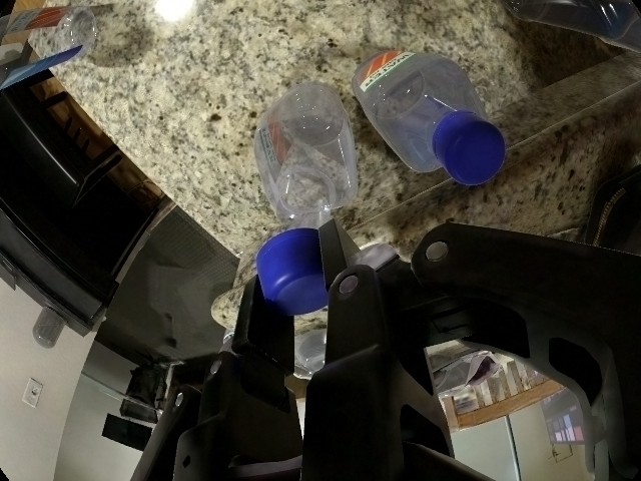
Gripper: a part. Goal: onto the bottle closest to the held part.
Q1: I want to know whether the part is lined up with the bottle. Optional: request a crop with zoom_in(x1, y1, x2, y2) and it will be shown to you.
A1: zoom_in(210, 160, 390, 340)
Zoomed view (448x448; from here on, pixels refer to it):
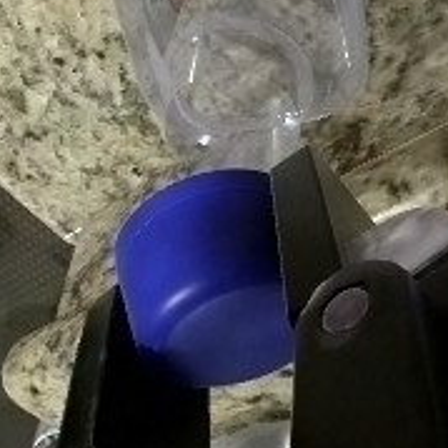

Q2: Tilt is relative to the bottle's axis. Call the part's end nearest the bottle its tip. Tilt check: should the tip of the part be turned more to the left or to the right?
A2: right

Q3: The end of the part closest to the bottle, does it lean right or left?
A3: It leans left.

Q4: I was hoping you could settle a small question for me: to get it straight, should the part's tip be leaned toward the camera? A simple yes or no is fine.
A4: No

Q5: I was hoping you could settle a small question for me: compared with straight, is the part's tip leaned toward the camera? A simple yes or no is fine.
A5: Yes
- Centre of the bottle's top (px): (231, 128)
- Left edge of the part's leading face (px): (112, 258)
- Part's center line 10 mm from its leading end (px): (230, 292)
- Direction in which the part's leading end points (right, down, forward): [-0.32, -0.69, 0.65]
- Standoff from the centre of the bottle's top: 29 mm
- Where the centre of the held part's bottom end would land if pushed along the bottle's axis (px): (223, 129)
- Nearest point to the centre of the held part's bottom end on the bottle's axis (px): (221, 241)
